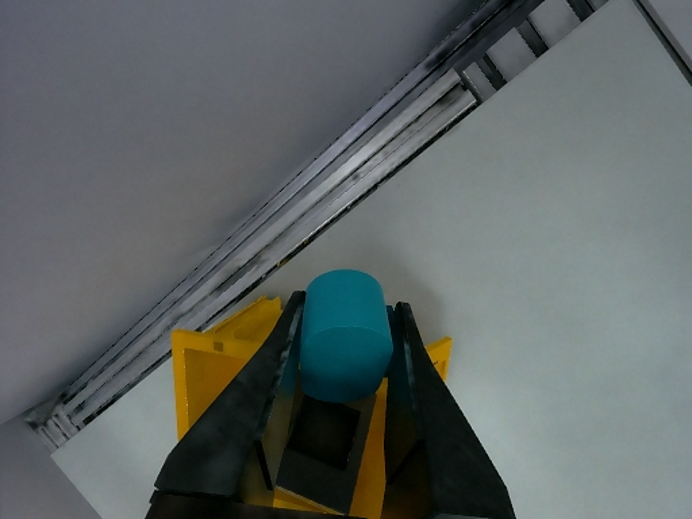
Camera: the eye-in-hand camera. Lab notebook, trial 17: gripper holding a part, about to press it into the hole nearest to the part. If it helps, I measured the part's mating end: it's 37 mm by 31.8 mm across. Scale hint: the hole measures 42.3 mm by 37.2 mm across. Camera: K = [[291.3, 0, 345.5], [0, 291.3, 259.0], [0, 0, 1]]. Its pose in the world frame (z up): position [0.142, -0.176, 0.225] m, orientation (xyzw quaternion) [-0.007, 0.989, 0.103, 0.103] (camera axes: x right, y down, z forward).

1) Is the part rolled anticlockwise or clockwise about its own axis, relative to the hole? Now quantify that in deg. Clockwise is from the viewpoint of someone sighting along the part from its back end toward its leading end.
anticlockwise, 19°
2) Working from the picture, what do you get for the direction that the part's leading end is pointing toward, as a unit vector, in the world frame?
[0.20, 0.87, -0.44]
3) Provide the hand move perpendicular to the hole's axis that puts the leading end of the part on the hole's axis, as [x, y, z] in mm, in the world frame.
[2.7, 4.9, 9.1]
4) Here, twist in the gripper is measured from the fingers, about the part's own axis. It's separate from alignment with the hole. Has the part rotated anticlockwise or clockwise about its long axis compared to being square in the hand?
anticlockwise
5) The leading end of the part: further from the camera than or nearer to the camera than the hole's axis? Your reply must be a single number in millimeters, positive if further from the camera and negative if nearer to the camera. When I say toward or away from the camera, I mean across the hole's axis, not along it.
10
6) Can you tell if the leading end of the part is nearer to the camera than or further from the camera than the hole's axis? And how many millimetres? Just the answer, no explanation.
further, 10 mm
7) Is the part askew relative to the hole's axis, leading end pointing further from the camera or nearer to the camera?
nearer
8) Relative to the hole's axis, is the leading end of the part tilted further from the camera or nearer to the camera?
nearer
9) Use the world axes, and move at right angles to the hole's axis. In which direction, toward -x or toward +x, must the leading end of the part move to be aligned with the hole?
+x
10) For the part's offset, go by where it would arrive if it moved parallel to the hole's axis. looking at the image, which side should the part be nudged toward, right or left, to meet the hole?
left
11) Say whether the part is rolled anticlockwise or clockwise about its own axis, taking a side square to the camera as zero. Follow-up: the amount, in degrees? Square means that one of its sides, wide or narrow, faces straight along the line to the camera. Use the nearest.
anticlockwise, 10°
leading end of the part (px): (337, 373)
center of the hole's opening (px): (324, 427)
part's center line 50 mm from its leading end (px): (346, 316)
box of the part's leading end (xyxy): [322, 347, 352, 402]
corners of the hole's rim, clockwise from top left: (306, 391), (360, 411), (345, 471), (283, 446)
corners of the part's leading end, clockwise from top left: (323, 347), (349, 348), (352, 402), (322, 402)
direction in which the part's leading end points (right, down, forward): [-0.10, 0.76, 0.64]
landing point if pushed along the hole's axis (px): (331, 412)
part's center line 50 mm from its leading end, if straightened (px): (344, 323)
